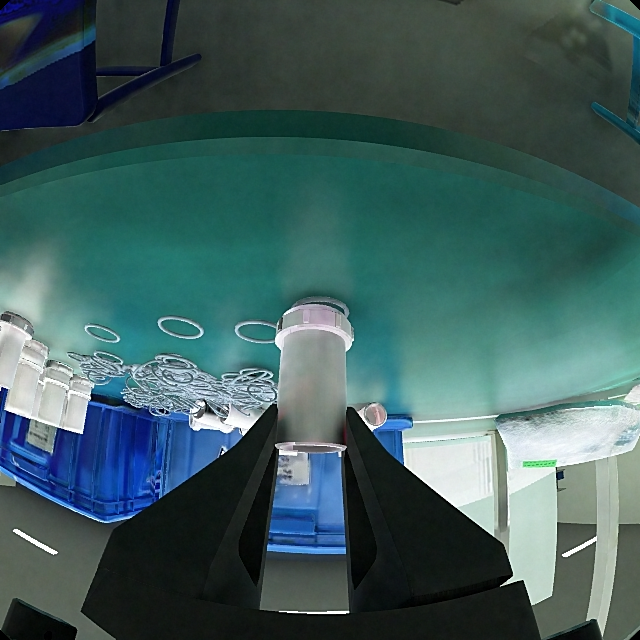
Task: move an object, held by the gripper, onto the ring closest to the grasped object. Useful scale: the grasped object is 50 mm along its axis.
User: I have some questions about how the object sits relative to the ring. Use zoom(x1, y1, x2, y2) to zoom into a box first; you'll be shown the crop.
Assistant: zoom(160, 250, 410, 500)
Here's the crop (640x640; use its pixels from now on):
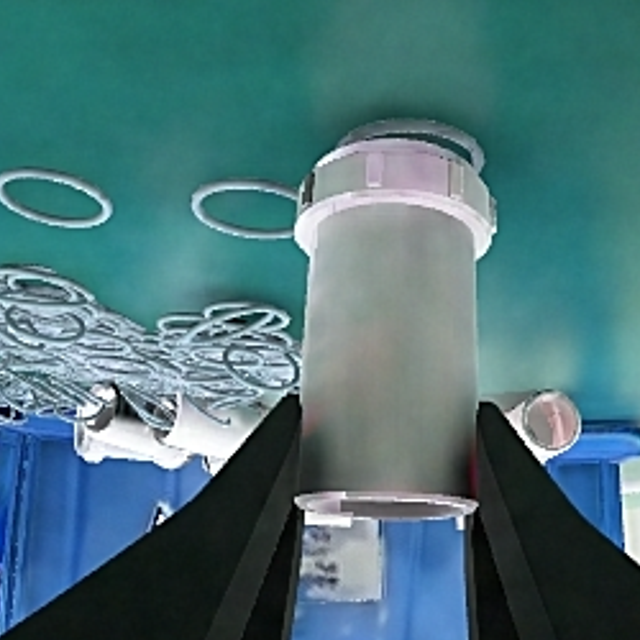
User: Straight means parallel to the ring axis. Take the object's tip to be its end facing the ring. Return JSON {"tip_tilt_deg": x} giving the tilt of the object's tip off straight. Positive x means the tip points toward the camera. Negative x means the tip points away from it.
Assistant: {"tip_tilt_deg": -4}
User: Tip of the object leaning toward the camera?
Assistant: No
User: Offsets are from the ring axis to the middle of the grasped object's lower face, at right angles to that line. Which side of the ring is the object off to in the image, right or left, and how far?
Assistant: Left, 2.0 mm
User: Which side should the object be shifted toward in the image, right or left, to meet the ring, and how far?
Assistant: Right, 2.0 mm
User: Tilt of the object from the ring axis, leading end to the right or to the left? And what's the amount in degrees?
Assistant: 0°
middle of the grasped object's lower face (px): x=394, y=183
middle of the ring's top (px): x=408, y=165
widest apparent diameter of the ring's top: 152 px
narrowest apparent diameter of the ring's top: 72 px
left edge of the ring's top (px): x=331, y=164
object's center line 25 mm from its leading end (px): x=390, y=333
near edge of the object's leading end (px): x=395, y=135
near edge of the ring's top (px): x=409, y=126
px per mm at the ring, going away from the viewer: 2.9
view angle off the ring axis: 62°
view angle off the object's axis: 59°
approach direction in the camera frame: [0.02, -0.89, 0.45]
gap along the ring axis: 3.2 mm
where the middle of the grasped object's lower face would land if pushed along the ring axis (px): x=395, y=165
